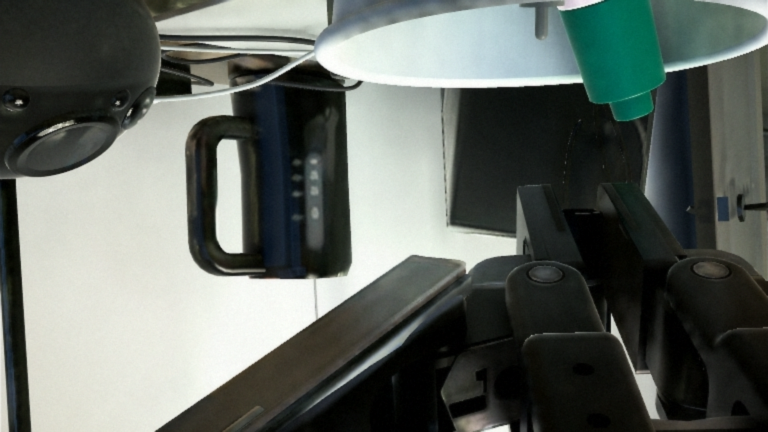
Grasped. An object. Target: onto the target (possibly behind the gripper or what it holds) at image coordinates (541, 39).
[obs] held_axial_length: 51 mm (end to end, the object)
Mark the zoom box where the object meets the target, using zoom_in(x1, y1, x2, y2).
zoom_in(440, 0, 750, 310)
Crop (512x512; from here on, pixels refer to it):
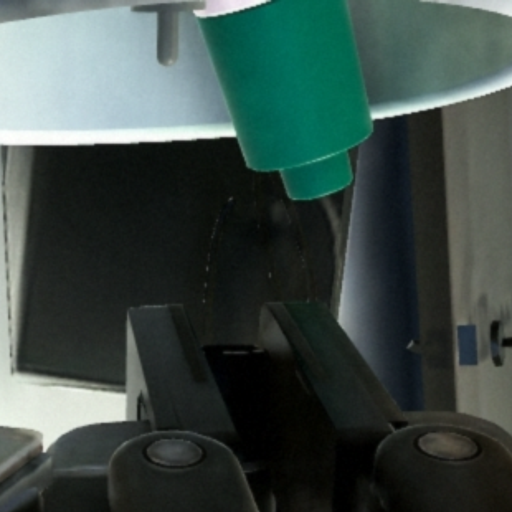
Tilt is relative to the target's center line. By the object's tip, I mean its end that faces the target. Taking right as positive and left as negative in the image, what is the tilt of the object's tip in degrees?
2°
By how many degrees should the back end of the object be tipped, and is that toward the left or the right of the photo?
2°, toward the right.
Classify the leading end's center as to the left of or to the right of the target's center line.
Right
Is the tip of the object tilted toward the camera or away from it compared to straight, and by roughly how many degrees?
Toward the camera, 4°
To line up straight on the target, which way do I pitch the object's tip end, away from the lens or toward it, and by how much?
Away from the lens, 4°
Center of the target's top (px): [168, 65]
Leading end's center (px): [221, 348]
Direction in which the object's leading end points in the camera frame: [-0.04, -0.99, -0.09]
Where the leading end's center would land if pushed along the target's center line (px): [208, 62]
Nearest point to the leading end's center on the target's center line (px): [181, 350]
